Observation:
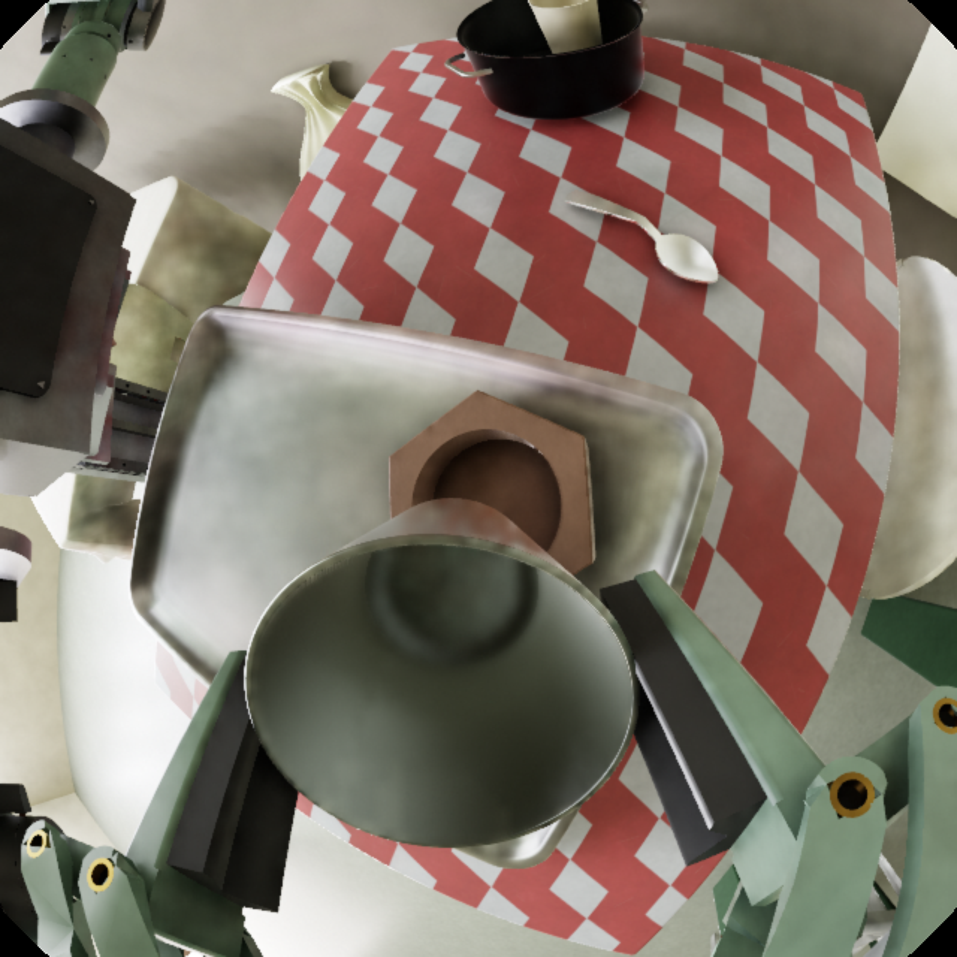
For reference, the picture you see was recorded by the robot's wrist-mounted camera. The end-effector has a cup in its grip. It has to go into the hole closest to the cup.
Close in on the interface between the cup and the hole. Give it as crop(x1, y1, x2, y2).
crop(290, 340, 760, 810)
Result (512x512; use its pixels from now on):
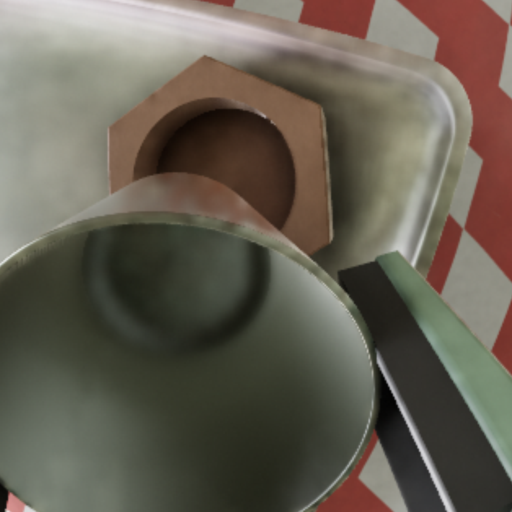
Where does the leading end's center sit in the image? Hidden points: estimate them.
(176, 263)
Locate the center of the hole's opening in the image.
(210, 181)
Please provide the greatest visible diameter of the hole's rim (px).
169
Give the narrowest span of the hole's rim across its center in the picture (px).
162
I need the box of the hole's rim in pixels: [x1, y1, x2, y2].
[132, 97, 295, 266]
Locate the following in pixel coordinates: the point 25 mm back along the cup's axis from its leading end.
(173, 297)
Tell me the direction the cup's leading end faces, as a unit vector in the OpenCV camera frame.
[-0.02, -0.12, 0.99]
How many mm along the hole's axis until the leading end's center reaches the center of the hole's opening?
29.2 mm
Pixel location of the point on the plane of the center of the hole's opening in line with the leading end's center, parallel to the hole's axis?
(206, 253)
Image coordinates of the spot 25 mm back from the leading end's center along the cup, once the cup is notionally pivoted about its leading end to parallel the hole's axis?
(140, 274)
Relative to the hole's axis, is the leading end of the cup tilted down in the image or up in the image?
up
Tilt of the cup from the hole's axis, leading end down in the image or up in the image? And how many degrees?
15 degrees up
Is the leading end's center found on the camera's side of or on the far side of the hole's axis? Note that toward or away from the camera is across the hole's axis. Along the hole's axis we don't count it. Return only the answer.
far side
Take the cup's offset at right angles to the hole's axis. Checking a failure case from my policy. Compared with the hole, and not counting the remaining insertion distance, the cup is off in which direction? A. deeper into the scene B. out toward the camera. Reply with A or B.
A
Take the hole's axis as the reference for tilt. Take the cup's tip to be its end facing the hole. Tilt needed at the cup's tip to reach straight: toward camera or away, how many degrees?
Toward, 17°
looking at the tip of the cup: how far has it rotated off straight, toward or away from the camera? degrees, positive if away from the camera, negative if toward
+17°
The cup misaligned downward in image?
Yes
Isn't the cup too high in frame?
No
